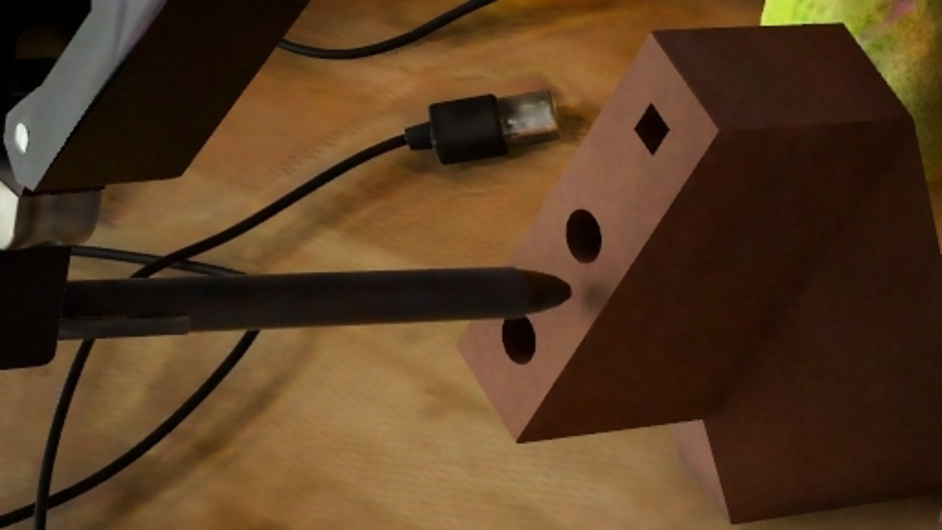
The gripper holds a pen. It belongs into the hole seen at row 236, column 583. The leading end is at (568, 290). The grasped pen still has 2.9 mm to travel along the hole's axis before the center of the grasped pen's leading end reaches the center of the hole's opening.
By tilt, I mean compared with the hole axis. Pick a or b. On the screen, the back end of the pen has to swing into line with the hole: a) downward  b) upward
a
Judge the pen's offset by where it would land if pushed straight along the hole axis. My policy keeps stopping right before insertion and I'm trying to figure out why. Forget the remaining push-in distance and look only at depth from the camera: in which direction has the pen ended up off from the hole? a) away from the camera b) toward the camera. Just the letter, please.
a
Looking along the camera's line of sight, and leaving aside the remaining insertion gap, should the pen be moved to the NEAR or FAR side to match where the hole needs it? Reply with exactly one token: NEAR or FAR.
NEAR
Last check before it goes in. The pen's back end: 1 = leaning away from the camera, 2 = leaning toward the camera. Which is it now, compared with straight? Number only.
1
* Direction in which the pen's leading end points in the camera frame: [0.82, -0.02, 0.57]
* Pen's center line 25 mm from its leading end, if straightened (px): (464, 301)
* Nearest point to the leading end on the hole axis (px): (571, 237)
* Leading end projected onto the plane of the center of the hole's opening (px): (579, 289)
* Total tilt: 4°
